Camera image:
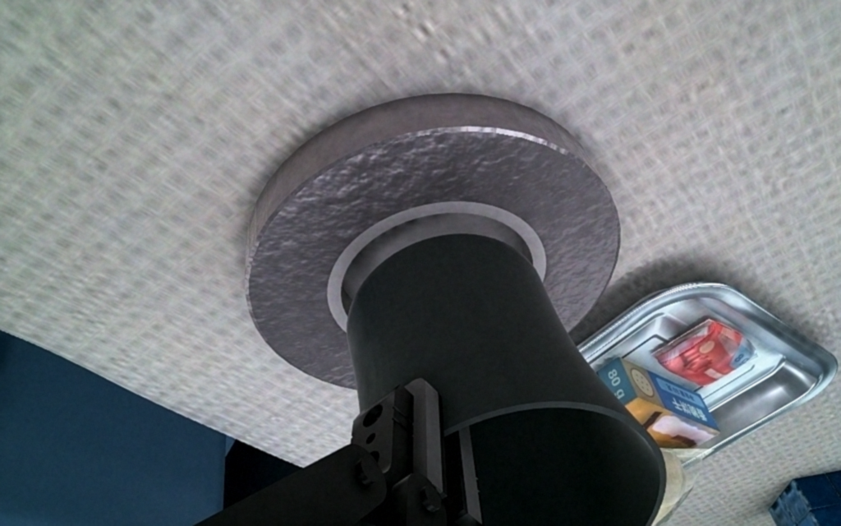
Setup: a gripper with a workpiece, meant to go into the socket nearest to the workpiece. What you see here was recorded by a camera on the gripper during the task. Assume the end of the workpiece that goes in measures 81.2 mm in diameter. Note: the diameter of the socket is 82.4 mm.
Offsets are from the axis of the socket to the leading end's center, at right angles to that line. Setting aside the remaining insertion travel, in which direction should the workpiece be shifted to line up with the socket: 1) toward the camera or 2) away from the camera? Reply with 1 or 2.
2
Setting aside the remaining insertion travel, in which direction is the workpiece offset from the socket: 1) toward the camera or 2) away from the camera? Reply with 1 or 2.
1
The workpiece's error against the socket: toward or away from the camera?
Toward
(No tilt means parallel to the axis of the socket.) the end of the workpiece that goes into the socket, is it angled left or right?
left
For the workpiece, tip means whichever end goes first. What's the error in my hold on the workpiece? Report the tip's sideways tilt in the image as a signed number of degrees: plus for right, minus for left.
-4.3°
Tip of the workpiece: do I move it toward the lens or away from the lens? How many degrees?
Toward the lens, 13.4°
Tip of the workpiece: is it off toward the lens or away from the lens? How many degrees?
Away from the lens, 13.4°
